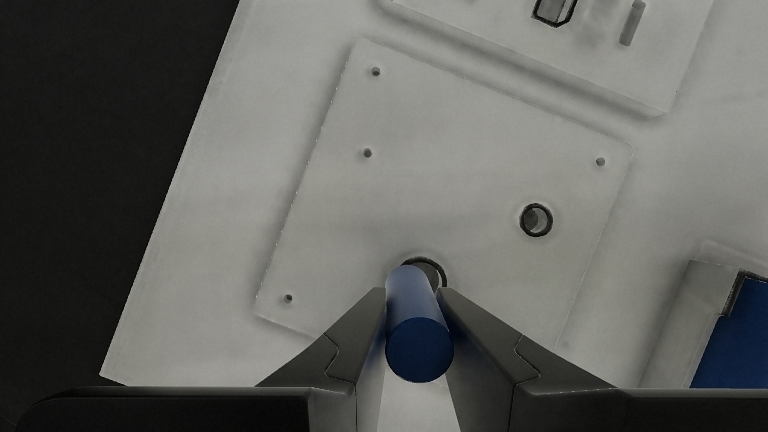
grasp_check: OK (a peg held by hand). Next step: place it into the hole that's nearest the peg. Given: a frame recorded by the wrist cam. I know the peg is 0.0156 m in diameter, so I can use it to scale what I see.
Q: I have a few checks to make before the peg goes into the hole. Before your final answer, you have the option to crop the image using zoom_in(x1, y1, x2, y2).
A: zoom_in(330, 230, 460, 360)
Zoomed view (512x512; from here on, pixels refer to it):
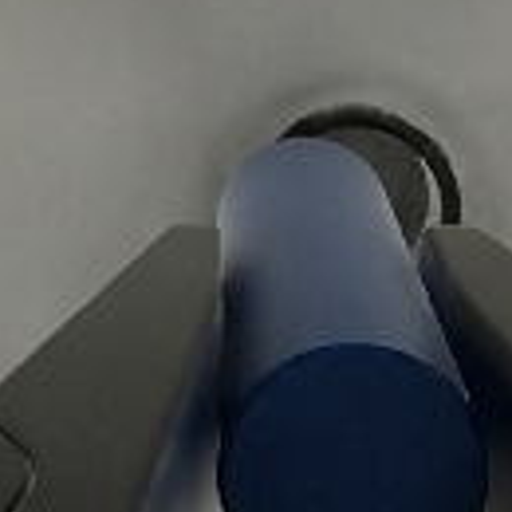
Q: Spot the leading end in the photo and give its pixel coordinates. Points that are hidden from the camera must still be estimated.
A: (303, 219)
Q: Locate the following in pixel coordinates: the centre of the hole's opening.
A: (354, 216)
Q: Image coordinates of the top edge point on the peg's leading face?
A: (304, 135)
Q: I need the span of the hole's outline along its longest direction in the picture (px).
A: 179
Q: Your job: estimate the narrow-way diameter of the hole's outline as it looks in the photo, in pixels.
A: 176
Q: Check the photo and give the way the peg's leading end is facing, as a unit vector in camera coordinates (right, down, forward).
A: [0.01, -0.11, 0.99]
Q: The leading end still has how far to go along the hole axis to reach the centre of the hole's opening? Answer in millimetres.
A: Can't tell exactly from nearly end-on: roughly 0 to 15 mm. A side view would settle it.
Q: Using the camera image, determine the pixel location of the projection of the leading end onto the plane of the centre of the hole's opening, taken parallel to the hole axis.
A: (299, 207)
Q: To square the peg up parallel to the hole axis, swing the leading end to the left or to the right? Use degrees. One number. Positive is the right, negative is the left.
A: -1
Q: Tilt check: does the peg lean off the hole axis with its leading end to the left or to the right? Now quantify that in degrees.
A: 1° right
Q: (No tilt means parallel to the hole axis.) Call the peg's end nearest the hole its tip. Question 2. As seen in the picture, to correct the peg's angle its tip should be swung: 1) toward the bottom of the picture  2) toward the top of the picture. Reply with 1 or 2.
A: 1
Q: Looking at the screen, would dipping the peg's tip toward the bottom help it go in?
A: Yes
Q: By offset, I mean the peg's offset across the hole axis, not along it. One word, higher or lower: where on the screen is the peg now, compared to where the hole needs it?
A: higher
